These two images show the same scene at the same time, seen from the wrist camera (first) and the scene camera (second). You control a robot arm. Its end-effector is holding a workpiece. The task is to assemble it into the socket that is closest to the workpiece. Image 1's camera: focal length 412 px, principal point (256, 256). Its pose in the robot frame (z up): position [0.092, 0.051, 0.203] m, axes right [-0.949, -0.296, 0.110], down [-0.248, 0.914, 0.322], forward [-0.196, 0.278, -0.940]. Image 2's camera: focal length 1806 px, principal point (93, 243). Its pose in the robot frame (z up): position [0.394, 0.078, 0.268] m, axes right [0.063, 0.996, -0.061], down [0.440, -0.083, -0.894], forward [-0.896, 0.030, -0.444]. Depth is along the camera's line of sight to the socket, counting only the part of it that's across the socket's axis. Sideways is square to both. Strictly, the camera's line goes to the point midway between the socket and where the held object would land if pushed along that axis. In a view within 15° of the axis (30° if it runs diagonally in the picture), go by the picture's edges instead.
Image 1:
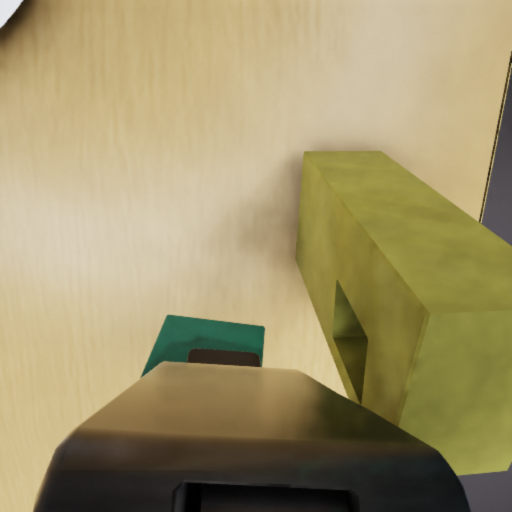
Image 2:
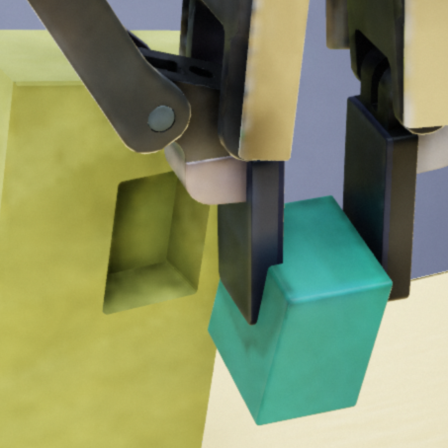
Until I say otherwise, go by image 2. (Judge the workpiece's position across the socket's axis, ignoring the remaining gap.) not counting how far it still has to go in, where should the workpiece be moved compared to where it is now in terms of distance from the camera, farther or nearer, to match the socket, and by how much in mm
nearer, 4.5 mm

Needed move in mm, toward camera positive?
4.5 mm
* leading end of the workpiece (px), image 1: (259, 385)
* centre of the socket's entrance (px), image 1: (347, 337)
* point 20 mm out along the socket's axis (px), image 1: (288, 340)
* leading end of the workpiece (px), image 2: (268, 262)
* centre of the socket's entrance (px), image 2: (158, 239)
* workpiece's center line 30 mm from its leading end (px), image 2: (320, 346)
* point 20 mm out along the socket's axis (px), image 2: (194, 275)
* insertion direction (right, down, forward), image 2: [-0.36, -0.40, 0.85]
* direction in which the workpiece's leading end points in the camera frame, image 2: [-0.27, -0.55, 0.79]
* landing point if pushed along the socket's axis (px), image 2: (210, 209)
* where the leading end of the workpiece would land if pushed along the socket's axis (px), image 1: (349, 379)
